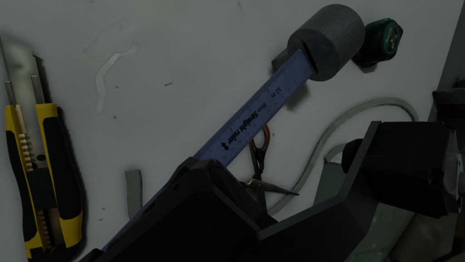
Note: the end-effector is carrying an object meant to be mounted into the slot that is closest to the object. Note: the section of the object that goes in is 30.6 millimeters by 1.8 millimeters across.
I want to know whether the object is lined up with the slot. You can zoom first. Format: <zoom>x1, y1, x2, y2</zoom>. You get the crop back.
<zoom>230, 20, 350, 140</zoom>
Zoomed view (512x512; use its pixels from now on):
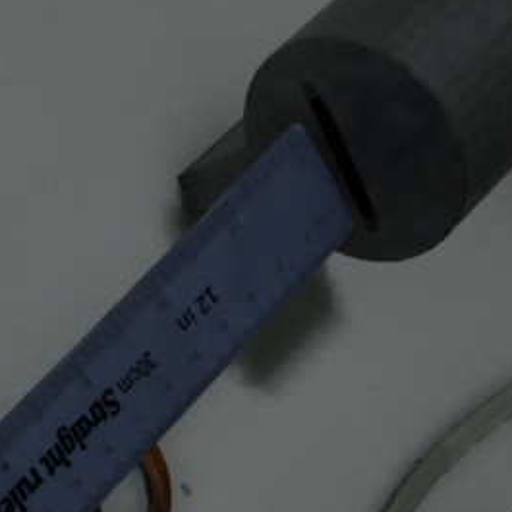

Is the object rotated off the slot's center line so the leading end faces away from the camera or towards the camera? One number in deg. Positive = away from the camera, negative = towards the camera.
-1.5

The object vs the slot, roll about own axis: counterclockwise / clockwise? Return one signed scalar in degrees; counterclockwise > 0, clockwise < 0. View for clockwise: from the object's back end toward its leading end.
1.1

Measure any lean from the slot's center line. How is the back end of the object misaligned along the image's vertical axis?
Tilted down

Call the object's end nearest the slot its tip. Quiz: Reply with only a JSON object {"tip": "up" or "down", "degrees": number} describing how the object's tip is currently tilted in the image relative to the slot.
{"tip": "up", "degrees": 2.2}

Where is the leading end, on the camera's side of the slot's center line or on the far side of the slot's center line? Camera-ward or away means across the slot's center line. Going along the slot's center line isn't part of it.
Far side

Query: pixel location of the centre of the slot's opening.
(343,159)

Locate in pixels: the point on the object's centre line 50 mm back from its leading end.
(194,314)

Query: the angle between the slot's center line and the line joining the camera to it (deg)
48.4°

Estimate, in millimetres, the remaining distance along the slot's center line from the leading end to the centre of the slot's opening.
4 mm

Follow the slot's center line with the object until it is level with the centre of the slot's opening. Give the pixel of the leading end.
(340,163)
